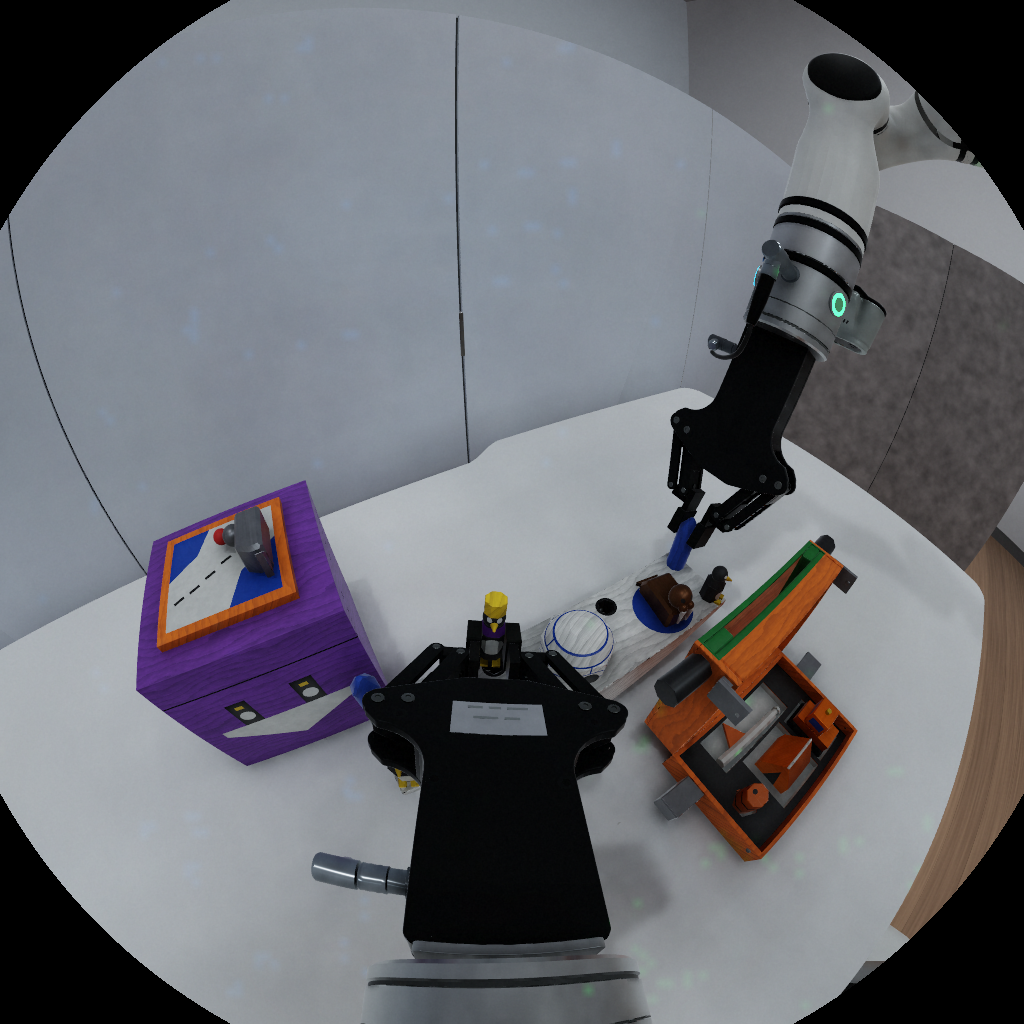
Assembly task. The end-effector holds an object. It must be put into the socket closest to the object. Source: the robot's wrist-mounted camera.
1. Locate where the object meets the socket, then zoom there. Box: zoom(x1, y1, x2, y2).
zoom(440, 600, 540, 700)
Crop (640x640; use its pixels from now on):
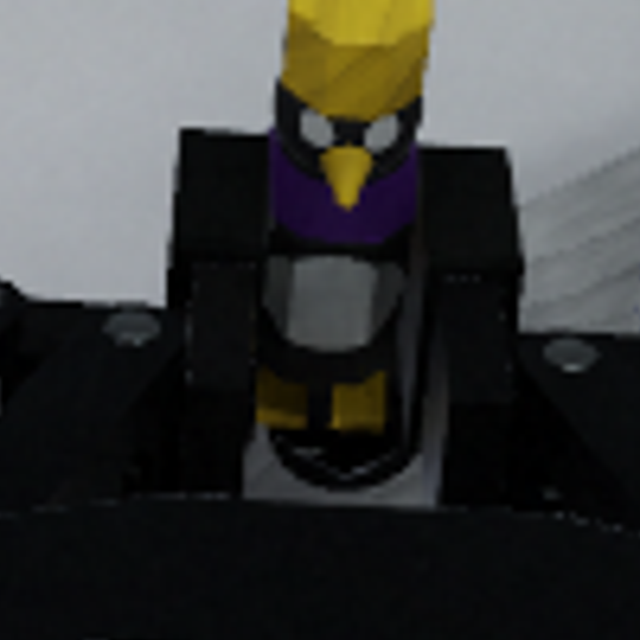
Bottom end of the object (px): (307, 431)
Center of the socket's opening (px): (346, 421)
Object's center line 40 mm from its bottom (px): (347, 105)
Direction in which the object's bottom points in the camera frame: [-0.11, 0.85, 0.51]
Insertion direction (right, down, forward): [0.00, 0.76, 0.65]
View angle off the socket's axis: 27.6°
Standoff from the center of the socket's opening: 9 mm
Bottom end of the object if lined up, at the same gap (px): (343, 373)
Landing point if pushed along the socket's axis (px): (312, 477)
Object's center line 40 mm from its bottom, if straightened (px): (283, 174)
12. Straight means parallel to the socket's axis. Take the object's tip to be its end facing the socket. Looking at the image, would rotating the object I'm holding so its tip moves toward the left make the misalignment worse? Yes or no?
Yes
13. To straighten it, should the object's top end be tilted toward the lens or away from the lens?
Toward the lens, 8.9 degrees.
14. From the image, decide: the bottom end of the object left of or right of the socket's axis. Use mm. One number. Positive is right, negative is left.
-3
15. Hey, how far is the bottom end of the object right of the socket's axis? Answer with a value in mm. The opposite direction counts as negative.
-3
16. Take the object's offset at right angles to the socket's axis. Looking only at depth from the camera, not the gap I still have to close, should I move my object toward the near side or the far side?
Toward the far side.
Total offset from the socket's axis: 6 mm
